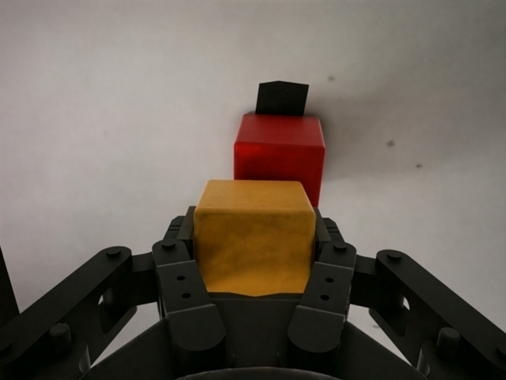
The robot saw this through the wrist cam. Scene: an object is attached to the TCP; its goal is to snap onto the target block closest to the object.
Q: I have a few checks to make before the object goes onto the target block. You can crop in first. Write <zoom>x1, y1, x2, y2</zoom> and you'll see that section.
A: <zoom>130, 0, 430, 300</zoom>
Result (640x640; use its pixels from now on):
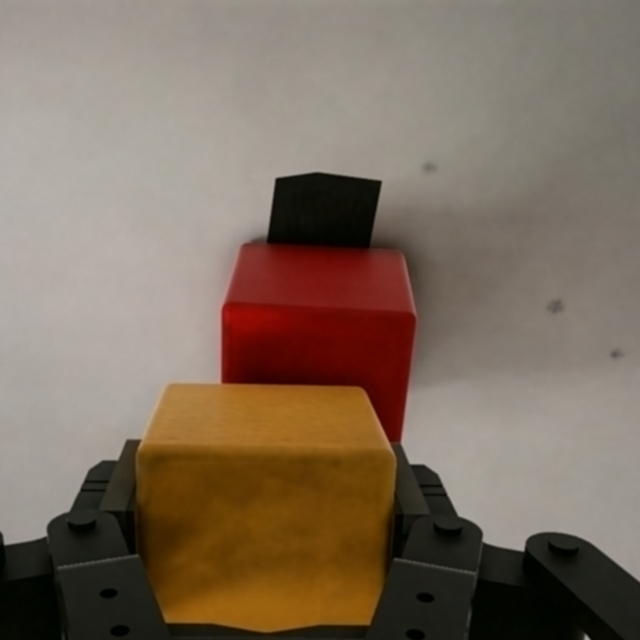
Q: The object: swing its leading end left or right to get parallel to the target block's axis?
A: Right
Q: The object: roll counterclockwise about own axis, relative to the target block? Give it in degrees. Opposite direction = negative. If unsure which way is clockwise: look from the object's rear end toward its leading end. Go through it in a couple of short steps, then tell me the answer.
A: Across its leading end, its midline runs from (165, 475) to (359, 479)
Matched to the target block, that would run from (165, 474) to (359, 480)
So it's rolled about 1° counterclockwise
Answer: +1
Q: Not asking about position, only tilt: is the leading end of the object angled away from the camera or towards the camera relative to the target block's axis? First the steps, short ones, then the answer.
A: Leading end at (262, 477)
30 mm back along its center line: (263, 530)
If it were straight, that would be at (251, 559)
The difference has a component of 26.9 px towards the camera
At about 3.76 px/mm, that's 26.9 / 3.76 = 7.2 mm
Its rear end leans asin(7.2 / 30) = 14° that way, so its leading end points away from the camera
Answer: Away
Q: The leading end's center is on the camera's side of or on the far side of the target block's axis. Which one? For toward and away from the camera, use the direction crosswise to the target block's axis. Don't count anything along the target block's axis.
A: Far side
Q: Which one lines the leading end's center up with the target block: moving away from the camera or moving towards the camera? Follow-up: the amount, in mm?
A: Towards, 13.5 mm
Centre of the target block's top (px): (313, 398)
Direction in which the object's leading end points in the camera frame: [0.00, -0.28, 0.96]
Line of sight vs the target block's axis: 29 degrees
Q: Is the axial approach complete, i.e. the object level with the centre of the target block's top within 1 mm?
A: No
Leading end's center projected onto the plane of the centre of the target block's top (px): (267, 440)
